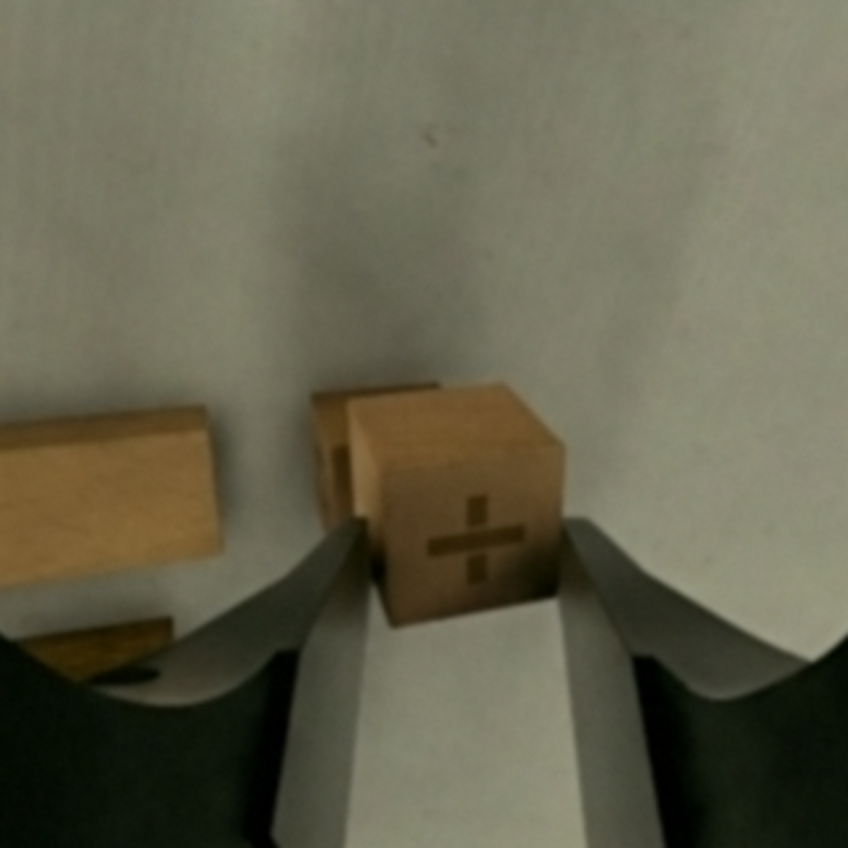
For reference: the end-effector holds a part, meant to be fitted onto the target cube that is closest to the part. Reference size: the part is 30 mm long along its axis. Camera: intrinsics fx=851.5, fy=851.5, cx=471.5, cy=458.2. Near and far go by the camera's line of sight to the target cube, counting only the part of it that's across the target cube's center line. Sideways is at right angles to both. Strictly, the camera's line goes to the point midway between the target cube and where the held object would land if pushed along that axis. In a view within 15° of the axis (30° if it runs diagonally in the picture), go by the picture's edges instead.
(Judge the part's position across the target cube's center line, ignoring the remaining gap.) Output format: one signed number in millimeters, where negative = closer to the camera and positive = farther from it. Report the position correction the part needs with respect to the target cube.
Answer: 11.5

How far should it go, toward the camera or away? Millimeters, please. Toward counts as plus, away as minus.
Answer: -11.5 mm

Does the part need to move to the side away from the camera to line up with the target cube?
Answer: Yes

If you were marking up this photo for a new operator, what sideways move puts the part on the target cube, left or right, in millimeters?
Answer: Left, 8.1 mm
